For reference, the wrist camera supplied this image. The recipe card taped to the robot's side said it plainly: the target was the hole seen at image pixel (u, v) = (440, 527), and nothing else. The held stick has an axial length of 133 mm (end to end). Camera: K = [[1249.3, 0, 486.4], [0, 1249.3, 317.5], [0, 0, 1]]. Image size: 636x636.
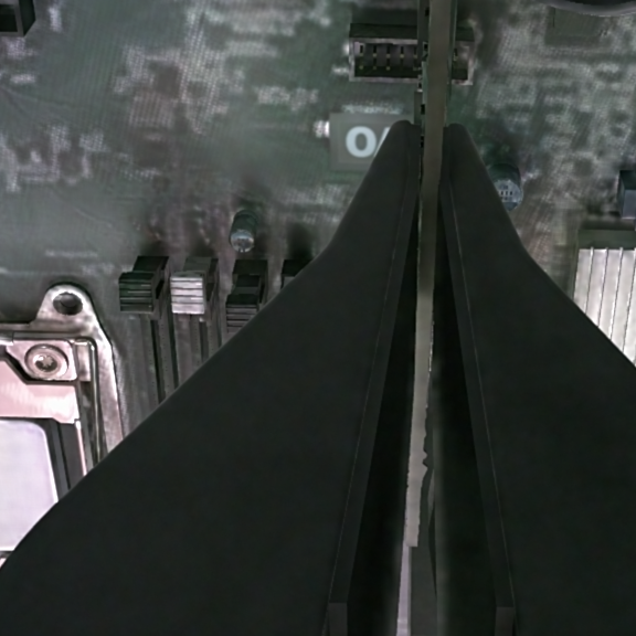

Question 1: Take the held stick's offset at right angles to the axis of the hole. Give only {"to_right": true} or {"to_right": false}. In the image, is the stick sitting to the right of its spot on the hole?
{"to_right": false}
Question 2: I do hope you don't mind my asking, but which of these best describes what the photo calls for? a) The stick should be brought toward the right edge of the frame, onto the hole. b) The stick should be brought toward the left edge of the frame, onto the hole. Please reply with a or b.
a
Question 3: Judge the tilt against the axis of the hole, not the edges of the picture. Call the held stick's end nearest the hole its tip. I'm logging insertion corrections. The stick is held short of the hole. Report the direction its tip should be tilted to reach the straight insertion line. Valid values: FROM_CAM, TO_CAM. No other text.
TO_CAM
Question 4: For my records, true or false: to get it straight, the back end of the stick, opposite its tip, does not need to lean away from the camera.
False
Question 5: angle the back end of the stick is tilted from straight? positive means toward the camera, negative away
+19°
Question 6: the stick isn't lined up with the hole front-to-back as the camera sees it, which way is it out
forward, toward the camera
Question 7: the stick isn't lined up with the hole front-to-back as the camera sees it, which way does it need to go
back, away from the camera
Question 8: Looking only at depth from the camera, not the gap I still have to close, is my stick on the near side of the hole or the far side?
It's on the near side.
